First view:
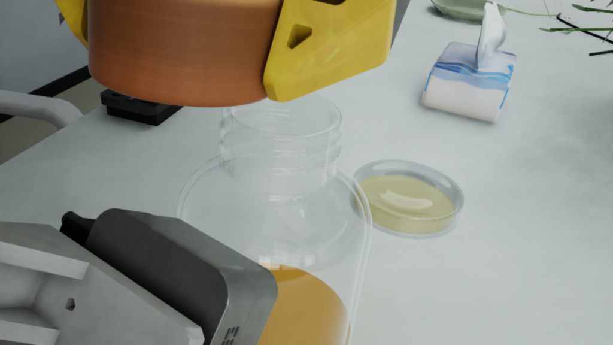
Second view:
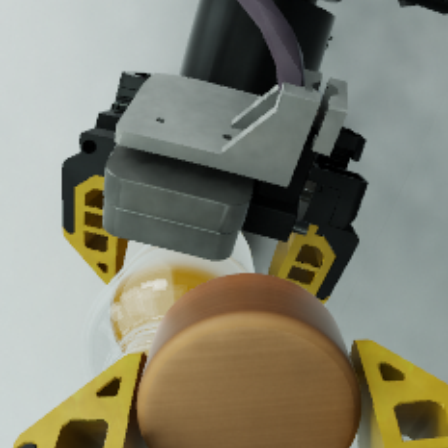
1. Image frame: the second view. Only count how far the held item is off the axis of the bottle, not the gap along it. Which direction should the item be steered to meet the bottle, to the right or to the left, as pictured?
It should be steered to the left.
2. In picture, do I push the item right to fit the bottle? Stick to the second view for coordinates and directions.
No
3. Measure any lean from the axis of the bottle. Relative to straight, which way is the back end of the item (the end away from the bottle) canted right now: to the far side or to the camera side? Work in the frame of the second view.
Far side
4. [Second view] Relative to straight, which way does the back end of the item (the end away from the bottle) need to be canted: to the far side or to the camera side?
Camera side
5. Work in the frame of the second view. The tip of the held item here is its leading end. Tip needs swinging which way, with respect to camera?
Away from the camera.
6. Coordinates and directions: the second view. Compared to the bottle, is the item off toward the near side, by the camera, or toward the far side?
Toward the near side, 18 mm.
